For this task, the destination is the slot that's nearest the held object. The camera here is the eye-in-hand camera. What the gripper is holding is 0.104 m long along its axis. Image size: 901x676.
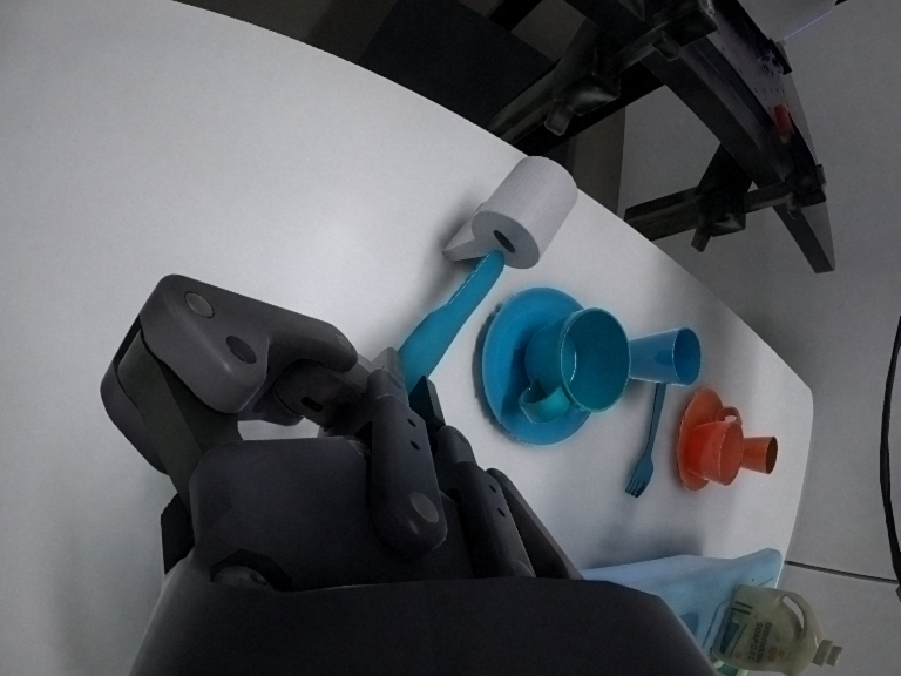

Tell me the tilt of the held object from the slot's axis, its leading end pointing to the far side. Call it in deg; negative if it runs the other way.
11
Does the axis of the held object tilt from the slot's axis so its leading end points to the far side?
yes
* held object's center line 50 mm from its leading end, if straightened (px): (444, 333)
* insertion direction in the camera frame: [0.54, -0.77, 0.33]
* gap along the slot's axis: 2.1 mm
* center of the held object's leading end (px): (501, 253)
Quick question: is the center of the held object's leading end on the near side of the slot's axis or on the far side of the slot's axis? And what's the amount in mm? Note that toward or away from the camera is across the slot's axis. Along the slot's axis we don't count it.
far side, 6.5 mm
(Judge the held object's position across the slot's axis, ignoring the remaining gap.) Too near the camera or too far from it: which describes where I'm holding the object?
Too far from it.
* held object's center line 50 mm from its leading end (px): (447, 323)
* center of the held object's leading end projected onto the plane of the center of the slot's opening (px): (503, 250)
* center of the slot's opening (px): (504, 241)
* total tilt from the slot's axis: 11°
